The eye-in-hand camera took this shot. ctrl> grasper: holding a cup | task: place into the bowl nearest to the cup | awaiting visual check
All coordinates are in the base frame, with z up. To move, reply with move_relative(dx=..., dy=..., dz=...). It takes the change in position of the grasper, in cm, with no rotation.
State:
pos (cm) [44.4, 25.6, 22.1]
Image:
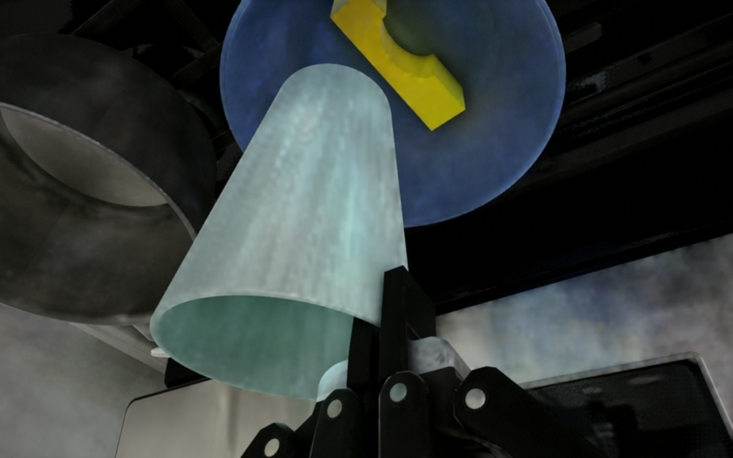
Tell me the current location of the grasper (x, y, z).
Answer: [44.4, 25.6, 22.1]
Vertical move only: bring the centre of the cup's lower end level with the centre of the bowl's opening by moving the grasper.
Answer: move_relative(dx=0.0, dy=0.0, dz=-0.4)
